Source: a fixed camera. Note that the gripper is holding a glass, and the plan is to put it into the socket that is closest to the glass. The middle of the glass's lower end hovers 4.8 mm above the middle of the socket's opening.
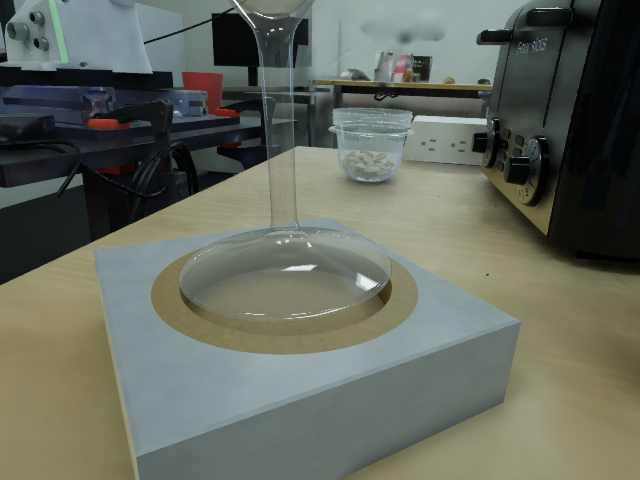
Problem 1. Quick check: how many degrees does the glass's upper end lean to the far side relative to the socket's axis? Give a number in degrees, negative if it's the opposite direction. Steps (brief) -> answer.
If it were straight, the glass would be seen about 66° from end-on
It's seen about 65° from end-on
Its upper end leans 66 - 65 = 1° to the near side, so its bottom points to the far side
Answer: -1
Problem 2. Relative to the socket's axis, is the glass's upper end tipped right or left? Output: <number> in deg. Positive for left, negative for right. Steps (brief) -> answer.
Bottom at (287,267)
50 mm back along its center line: (279,135)
If it were straight, that would be at (287,134)
The difference has a component of 7.9 px left
At about 2.91 px/mm, that's 7.9 / 2.91 = 2.7 mm
Its upper end leans asin(2.7 / 50) = 3° that way, so its bottom points right
Answer: 3
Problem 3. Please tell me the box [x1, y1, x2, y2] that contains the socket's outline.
[179, 241, 391, 335]
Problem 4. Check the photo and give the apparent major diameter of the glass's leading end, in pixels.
213 px
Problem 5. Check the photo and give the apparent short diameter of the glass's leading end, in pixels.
91 px
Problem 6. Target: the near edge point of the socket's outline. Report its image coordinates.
(287,335)
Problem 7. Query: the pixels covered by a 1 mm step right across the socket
2.6
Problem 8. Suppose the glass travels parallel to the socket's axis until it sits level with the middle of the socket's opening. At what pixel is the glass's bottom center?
(286,278)
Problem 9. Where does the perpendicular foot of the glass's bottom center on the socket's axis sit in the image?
(287,267)
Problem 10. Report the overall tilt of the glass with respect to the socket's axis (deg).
3 degrees
